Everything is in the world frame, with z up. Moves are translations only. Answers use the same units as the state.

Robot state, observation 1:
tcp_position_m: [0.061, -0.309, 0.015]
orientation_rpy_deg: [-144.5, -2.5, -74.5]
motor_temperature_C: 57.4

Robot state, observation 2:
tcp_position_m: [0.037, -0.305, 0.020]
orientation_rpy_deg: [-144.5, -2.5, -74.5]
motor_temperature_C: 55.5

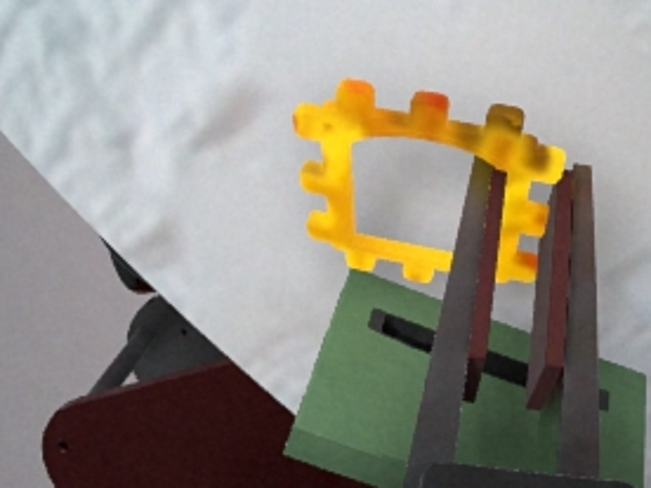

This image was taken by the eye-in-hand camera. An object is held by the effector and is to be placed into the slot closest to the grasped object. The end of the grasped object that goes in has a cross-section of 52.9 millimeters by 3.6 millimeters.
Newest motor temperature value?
55.5 C
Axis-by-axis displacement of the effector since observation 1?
[-0.024, 0.004, 0.005]
